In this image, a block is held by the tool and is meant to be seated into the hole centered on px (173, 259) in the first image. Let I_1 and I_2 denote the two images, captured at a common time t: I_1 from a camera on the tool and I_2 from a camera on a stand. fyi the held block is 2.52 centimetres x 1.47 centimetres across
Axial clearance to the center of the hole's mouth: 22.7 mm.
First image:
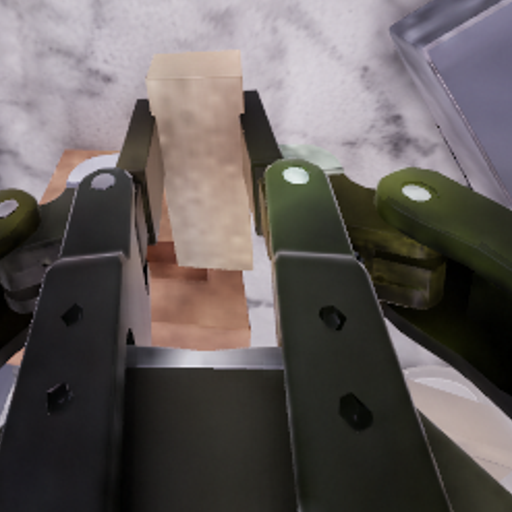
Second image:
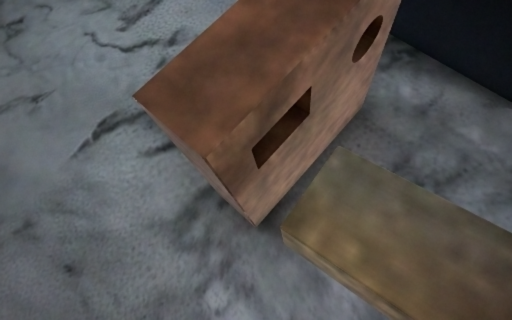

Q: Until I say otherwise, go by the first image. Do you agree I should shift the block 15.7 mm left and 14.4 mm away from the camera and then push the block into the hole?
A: Not yet. Swing the block's tail end 6.1° right and 5.5° away from the camera, pivoting on its leading end. Turn it 5.3° counterclockwise, as seen from its tail end. Then make that move, and slide it straight in.

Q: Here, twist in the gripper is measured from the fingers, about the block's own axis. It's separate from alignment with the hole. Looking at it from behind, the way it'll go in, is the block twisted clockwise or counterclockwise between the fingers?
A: clockwise
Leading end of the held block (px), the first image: (215, 249)
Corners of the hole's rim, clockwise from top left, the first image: (141, 239), (207, 243), (209, 281), (136, 277)
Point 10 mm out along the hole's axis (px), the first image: (173, 240)
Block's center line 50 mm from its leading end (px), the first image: (202, 137)
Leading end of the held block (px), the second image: (310, 195)
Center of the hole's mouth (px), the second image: (283, 129)
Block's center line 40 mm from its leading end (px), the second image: (481, 299)
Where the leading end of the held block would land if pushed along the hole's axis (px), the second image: (245, 144)
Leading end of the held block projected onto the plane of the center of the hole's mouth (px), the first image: (214, 295)
